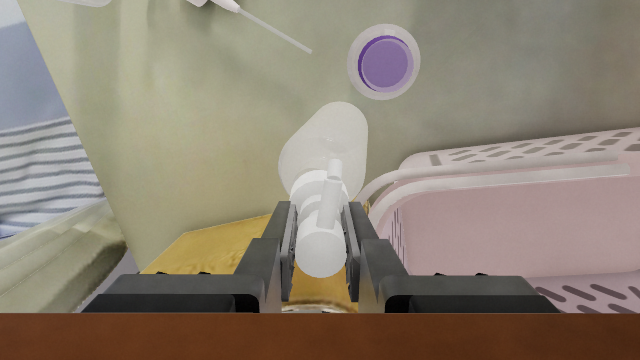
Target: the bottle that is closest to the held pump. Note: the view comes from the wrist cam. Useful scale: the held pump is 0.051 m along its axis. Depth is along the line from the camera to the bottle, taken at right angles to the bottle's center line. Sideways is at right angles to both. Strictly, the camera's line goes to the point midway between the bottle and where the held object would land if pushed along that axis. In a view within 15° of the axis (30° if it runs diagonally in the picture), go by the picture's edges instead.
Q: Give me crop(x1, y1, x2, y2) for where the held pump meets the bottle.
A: crop(180, 110, 390, 320)
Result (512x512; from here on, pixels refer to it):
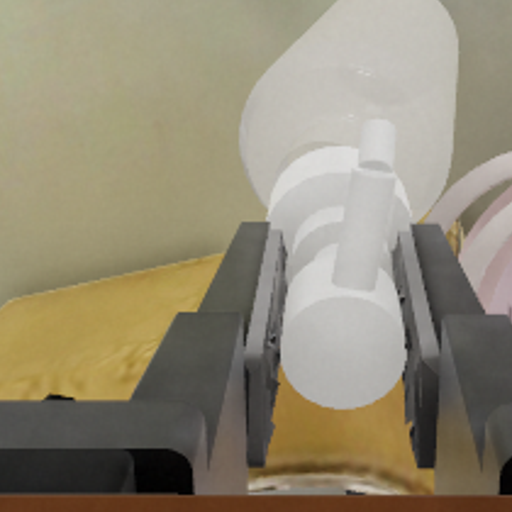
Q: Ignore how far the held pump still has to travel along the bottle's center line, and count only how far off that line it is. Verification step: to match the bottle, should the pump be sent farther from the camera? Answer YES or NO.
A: NO
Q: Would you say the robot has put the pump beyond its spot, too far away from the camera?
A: Yes
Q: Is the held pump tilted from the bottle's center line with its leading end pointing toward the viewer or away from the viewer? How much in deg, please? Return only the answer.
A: 7° away
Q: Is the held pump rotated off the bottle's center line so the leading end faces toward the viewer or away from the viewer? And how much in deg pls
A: 7° away
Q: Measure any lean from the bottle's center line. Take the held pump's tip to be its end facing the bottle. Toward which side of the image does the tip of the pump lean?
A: Left
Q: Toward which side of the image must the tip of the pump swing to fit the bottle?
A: Right
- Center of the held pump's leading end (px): (338, 212)
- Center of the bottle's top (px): (335, 166)
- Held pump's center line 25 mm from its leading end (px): (342, 264)
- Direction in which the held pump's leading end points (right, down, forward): [-0.02, -0.26, 0.96]
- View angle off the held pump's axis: 18°
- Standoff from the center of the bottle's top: 18 mm
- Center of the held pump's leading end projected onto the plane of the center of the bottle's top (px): (351, 178)
